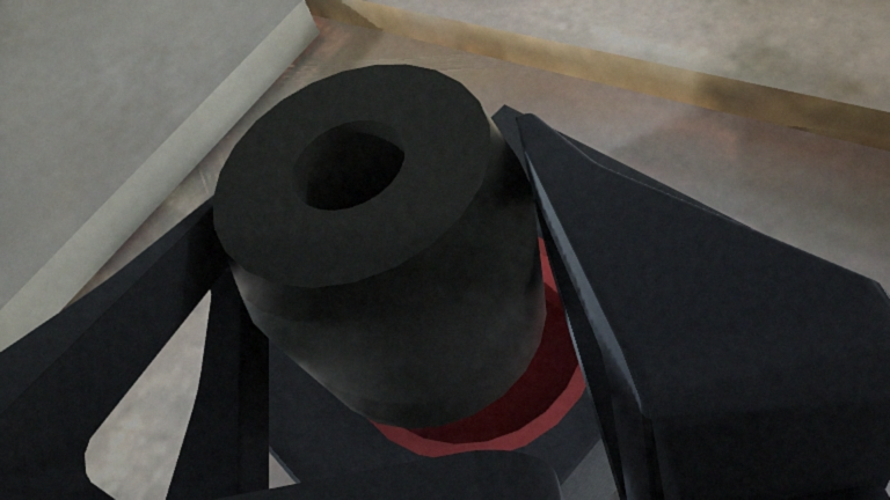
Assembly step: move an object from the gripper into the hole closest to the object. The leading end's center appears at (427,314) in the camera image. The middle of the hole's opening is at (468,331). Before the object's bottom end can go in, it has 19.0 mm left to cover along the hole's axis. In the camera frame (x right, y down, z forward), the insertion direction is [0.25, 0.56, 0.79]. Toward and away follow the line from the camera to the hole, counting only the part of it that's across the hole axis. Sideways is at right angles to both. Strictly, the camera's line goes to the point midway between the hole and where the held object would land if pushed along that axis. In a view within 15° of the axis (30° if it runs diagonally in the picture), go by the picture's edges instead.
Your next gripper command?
Shift the object 6.1 mm right and 3.3 mm to the far side. Then push it straight in.
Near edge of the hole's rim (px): (520,429)
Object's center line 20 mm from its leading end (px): (398,259)
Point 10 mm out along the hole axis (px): (458,310)
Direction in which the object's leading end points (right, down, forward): [0.24, 0.57, 0.79]
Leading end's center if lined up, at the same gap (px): (448,289)
